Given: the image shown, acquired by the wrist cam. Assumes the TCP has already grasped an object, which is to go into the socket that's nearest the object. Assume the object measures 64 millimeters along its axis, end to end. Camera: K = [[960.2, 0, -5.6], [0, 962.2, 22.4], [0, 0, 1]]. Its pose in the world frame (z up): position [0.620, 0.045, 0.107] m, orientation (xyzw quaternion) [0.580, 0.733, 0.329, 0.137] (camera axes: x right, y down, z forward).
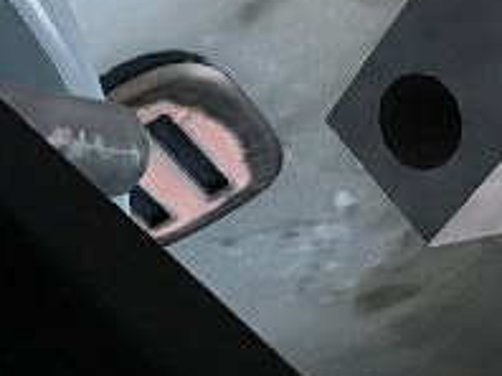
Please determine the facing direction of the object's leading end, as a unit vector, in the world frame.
[0.25, 0.95, -0.19]
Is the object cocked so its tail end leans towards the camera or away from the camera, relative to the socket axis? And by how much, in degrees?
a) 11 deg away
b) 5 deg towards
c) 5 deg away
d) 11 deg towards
d
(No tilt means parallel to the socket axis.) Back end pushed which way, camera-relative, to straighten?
Away from the camera.
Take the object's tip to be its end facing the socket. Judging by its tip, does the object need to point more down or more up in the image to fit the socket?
up
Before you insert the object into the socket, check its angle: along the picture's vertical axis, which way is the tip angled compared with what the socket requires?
Down
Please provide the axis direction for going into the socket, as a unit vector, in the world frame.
[0.00, 0.98, -0.21]
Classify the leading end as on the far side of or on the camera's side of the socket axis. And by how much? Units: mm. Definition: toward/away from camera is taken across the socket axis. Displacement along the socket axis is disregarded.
far side, 0.1 mm
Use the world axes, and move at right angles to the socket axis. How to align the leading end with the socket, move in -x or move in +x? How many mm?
-x, 0.1 mm
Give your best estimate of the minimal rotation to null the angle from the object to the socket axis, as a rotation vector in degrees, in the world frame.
[-1, 3, 14]
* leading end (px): [125, 152]
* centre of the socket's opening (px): [418, 121]
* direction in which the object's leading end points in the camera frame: [0.78, 0.18, 0.59]
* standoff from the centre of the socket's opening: 34.4 mm
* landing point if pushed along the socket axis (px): [418, 121]
